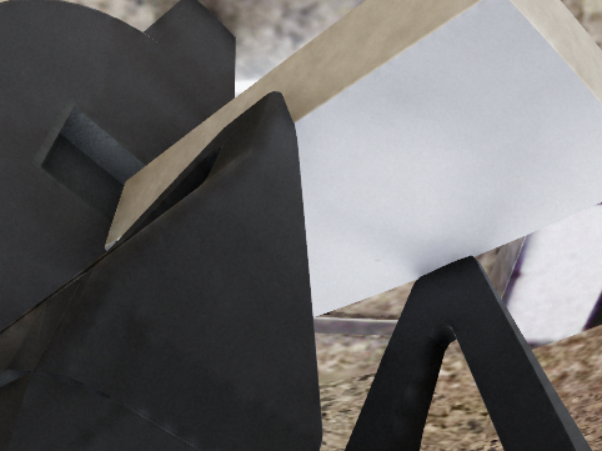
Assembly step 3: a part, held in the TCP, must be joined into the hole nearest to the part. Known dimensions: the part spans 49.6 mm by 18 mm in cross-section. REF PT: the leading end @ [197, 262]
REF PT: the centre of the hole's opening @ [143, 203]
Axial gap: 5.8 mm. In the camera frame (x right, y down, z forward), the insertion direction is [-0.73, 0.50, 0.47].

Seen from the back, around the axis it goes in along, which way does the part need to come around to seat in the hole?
Clockwise
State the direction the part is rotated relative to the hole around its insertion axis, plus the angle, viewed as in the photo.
counterclockwise, 7°
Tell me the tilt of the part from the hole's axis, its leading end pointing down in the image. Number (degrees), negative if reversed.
-1
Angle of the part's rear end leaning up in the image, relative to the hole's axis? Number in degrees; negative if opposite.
-1
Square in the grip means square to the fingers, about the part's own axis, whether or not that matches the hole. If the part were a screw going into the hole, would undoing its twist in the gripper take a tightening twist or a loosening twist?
It would take a tightening twist of 11 degrees.
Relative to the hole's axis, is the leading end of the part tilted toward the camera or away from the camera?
Away
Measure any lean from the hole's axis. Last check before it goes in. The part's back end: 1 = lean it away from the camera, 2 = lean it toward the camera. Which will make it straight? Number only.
1
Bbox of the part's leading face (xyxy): [101, 184, 278, 332]
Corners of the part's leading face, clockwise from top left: [122, 184], [278, 271], [269, 332], [101, 249]
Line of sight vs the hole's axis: 49 degrees
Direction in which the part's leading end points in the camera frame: [-0.65, 0.42, 0.63]
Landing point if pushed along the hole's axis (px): [182, 271]
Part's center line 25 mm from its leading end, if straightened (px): [273, 217]
